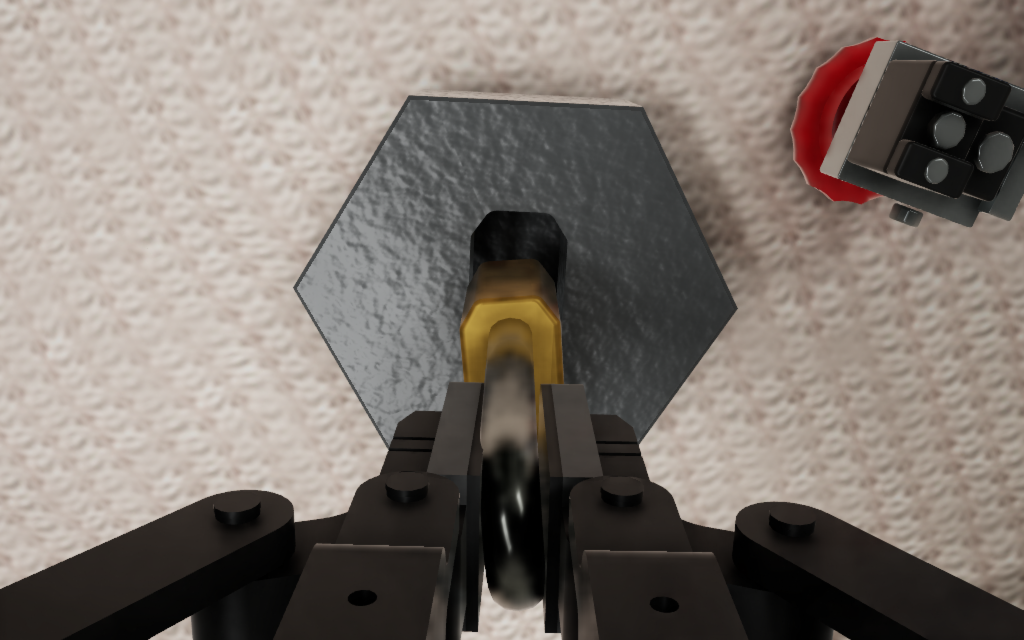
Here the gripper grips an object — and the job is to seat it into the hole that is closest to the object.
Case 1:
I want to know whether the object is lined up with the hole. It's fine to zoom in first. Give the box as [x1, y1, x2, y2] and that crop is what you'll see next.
[250, 100, 790, 640]
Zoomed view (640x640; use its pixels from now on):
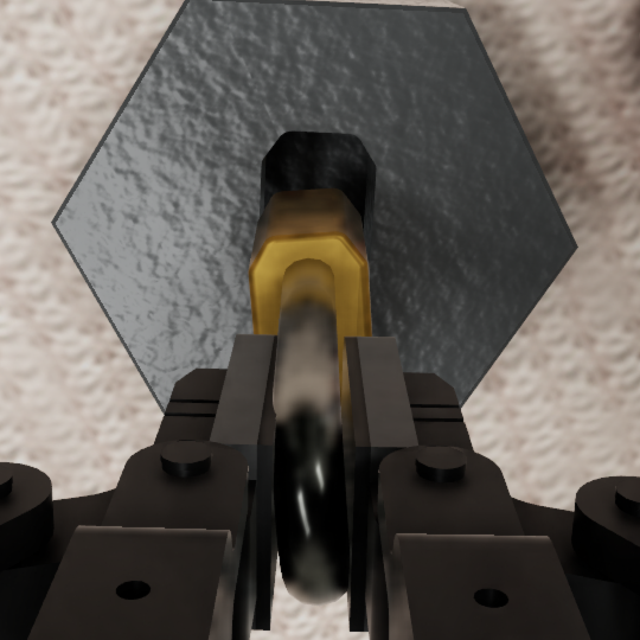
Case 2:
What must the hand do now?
Turn the object 6.6° clockwise, as seen from its rear end. Shift the object 8.4 mm toward the top of the picture. Then slide it straight in.
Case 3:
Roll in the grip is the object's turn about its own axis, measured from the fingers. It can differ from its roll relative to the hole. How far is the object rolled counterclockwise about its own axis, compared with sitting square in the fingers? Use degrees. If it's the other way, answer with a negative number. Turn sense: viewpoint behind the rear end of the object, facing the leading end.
5.0
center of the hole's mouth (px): (315, 235)
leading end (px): (313, 284)
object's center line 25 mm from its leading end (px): (313, 331)
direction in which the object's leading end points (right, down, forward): [0.00, -0.28, 0.96]
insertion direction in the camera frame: [0.00, -0.26, 0.97]
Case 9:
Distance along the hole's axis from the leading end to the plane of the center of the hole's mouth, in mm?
Hard to tell when looking along the axis: roughly 0 to 14 mm. A side view would settle it.
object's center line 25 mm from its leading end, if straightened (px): (314, 328)
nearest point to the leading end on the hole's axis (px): (315, 238)
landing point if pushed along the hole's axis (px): (313, 280)
